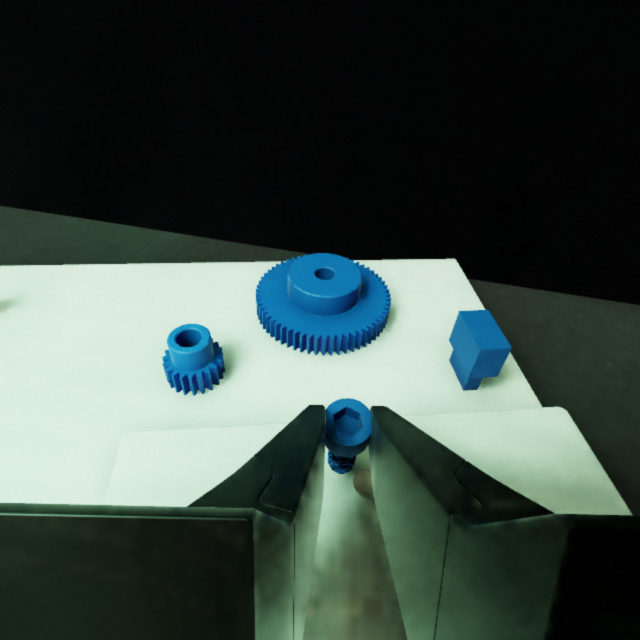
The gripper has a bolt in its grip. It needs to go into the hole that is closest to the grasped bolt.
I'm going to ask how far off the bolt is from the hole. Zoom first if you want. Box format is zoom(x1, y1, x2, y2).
zoom(280, 330, 450, 500)
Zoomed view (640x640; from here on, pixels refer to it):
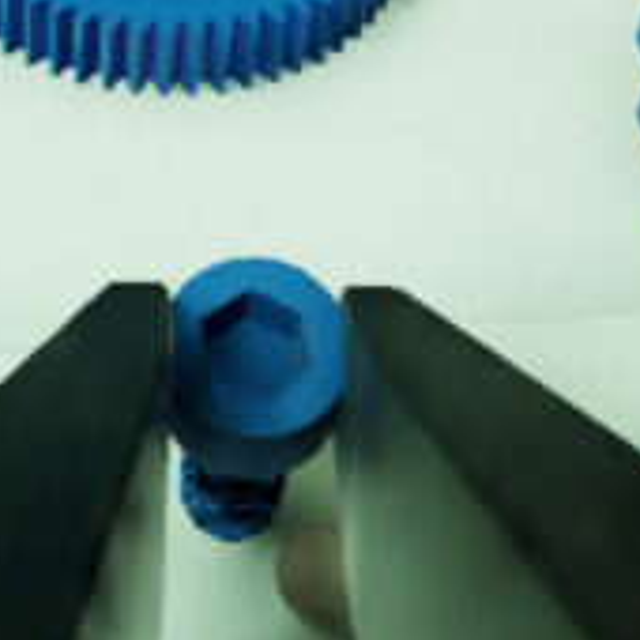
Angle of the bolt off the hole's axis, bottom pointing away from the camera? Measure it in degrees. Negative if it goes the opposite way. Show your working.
If it were straight, the bolt would be seen about 30° from end-on
It's seen about 19° from end-on
Its tail end leans 30 - 19 = 11° closer to the camera, so its bottom points farther from the camera
=> +11
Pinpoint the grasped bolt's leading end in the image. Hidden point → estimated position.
[230, 489]
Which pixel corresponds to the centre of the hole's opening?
[334, 574]
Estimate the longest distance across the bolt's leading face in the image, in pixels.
105 px
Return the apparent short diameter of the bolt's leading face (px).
100 px
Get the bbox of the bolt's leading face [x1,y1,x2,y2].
[178, 439, 281, 541]
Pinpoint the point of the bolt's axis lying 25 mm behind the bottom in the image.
[252, 363]
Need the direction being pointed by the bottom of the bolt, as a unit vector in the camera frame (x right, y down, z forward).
[-0.02, 0.60, 0.80]
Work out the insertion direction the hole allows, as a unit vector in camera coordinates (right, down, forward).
[-0.05, 0.74, 0.67]
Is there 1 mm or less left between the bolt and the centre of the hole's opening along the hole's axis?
no
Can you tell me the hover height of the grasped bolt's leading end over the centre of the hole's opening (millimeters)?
4.3 mm
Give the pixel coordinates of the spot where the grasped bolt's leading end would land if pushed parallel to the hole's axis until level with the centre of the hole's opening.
[225, 517]
